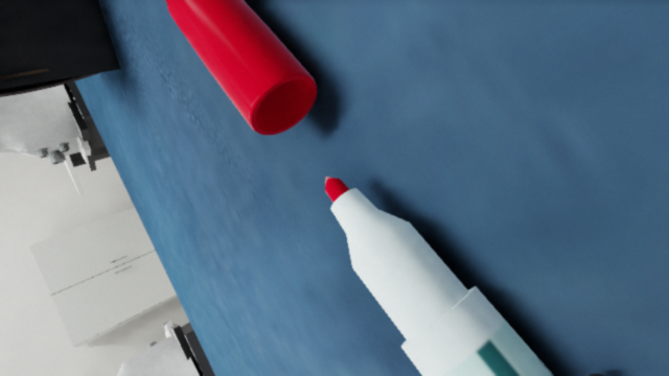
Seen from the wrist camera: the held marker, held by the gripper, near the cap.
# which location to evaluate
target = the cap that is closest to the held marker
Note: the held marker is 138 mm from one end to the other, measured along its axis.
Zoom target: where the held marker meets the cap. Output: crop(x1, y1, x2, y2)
crop(210, 50, 470, 310)
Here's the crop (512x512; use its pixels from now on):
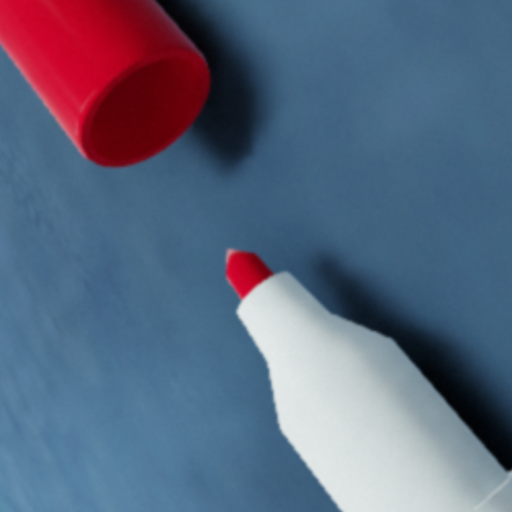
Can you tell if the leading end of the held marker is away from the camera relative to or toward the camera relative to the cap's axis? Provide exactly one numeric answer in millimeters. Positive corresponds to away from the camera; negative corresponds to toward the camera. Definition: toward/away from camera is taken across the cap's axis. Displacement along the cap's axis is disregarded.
4
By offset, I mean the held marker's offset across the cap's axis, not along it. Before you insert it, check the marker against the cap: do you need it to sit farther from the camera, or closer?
Closer
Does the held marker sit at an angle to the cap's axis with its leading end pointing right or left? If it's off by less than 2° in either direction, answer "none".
none
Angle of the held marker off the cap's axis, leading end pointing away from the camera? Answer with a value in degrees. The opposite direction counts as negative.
0
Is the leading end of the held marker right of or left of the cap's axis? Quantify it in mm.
Left, 2 mm
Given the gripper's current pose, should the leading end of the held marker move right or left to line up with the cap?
Right
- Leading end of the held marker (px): (227, 249)
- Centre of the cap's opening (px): (148, 112)
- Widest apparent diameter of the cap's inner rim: 131 px
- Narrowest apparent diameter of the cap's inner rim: 76 px
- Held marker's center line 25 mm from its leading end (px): (380, 438)
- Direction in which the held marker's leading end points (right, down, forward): [-0.59, -0.73, 0.35]
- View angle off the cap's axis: 56°
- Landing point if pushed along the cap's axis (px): (143, 142)
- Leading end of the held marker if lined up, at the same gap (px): (236, 221)
